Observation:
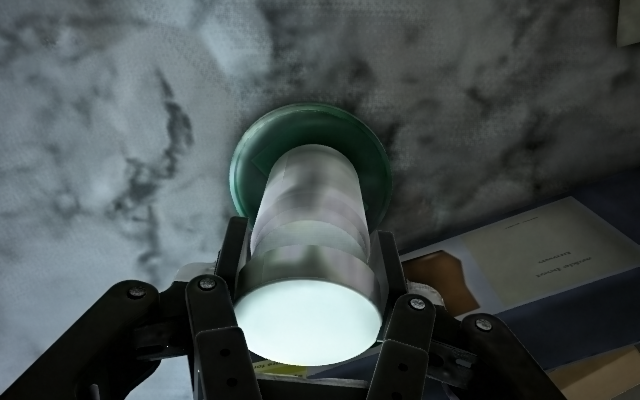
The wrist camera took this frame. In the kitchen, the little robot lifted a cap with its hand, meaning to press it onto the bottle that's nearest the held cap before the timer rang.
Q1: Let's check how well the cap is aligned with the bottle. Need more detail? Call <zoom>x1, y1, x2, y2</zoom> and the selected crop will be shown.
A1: <zoom>180, 170, 410, 400</zoom>
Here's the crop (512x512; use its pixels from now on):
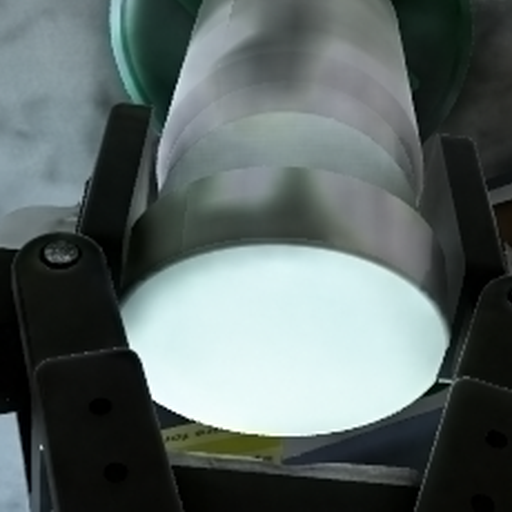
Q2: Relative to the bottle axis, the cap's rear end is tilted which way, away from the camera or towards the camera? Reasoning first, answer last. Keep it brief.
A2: Leading end at [283, 275]
10 mm back along its center line: [281, 330]
If it were straight, that would be at [281, 313]
The difference has a component of 19.6 px away from the camera
At about 5.76 px/mm, that's 19.6 / 5.76 = 3.4 mm
Its rear end leans asin(3.4 / 10) = 20° that way, so its leading end points towards the camera
Final answer: Away
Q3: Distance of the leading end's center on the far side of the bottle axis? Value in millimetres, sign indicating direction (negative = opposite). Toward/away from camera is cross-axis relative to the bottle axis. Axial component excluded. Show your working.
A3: Leading end at [283, 275], bottle at [287, 232]
Gap along the axis ≈ 12.4 mm
Pushed straight on, it lands at [285, 233]
Its miss has a component of 1.1 px away from the camera
Scale that way ≈ 5.32 px/mm
Offset = 1.1 / 5.32 = 0.2 mm
Final answer: 0.2
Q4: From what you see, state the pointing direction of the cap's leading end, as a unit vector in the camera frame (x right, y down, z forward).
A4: [0.01, -0.67, 0.74]
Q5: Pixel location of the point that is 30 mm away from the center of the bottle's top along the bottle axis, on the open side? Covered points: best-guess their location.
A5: [281, 344]
